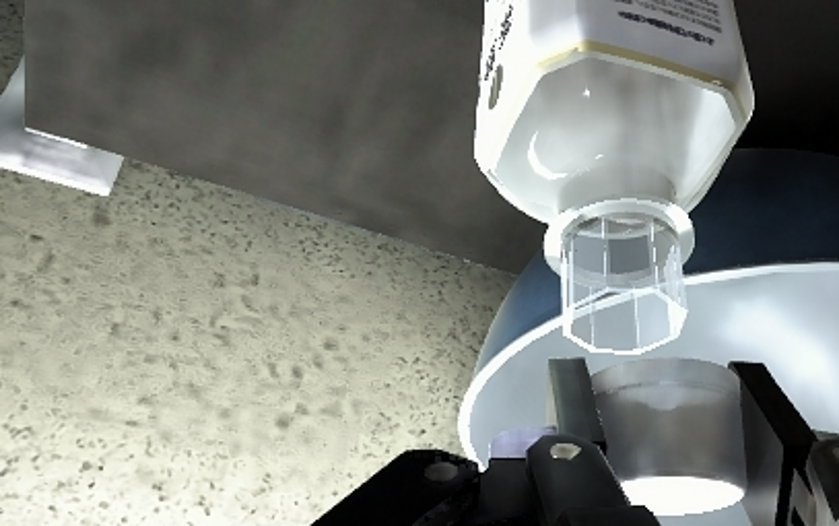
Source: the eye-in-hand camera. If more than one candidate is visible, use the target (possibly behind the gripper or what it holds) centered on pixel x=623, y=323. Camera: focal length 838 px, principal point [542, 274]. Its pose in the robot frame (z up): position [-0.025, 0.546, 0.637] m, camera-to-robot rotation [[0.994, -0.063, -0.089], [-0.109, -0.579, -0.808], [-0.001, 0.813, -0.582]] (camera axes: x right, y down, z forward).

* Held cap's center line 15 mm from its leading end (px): [663, 462]
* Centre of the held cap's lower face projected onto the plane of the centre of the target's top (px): [652, 326]

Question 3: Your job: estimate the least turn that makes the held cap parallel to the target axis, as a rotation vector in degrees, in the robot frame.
[-6, 1, 0]

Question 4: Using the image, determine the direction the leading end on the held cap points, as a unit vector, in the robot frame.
[0.01, 0.11, -0.99]
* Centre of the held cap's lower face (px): [658, 388]

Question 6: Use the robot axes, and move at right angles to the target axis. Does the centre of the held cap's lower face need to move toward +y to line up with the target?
Yes

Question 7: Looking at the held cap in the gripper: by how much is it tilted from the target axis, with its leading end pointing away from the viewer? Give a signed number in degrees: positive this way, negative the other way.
-6

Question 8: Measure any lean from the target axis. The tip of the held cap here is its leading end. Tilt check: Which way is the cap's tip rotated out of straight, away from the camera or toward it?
The tip is rotated 6° toward the camera.

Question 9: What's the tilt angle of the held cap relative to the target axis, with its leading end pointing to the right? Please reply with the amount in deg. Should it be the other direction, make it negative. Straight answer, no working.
1

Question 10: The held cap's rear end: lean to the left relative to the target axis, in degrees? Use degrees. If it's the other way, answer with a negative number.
1

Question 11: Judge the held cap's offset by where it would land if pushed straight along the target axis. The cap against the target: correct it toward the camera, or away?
toward the camera

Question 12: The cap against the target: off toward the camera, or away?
away

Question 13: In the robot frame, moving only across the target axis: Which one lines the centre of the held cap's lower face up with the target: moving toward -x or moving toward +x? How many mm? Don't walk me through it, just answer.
6.0 mm -x
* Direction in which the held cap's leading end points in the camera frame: [0.00, -0.87, 0.49]
